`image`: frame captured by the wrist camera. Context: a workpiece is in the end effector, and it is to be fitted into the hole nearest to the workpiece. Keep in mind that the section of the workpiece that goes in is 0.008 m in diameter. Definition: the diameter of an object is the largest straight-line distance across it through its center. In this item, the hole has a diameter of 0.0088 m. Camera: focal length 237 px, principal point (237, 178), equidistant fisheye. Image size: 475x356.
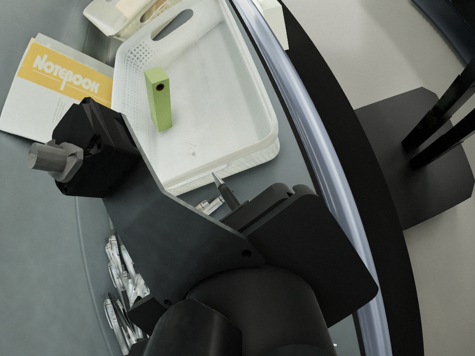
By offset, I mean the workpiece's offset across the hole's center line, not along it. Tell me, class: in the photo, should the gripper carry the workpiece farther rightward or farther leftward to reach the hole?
It should carry it farther rightward.
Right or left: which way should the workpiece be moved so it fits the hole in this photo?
right
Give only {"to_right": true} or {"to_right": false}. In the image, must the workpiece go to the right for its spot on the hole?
{"to_right": true}
